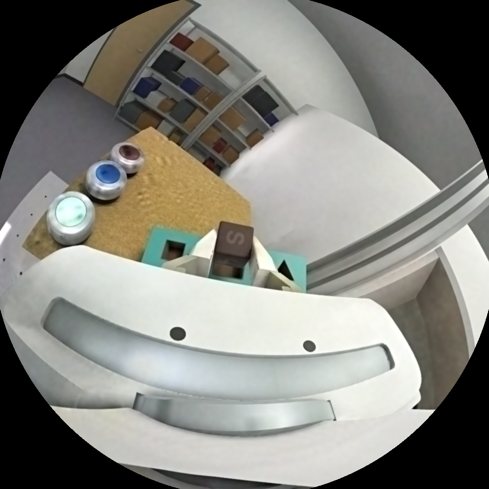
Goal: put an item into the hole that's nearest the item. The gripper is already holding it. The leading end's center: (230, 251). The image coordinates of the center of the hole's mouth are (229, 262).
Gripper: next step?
Shift the item 4.0 mm right and 1.8 mm to the near side. Then guide it straight in.
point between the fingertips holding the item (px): (233, 239)
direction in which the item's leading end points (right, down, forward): [-0.21, 0.39, 0.89]
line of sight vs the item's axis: 22°
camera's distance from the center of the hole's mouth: 20.3 cm

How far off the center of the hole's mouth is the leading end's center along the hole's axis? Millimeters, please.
Unclear at this size: roughly 10 to 31 mm. A closer look would settle it.
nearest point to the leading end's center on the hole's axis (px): (233, 254)
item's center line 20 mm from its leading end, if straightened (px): (233, 243)
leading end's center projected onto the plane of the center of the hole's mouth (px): (227, 260)
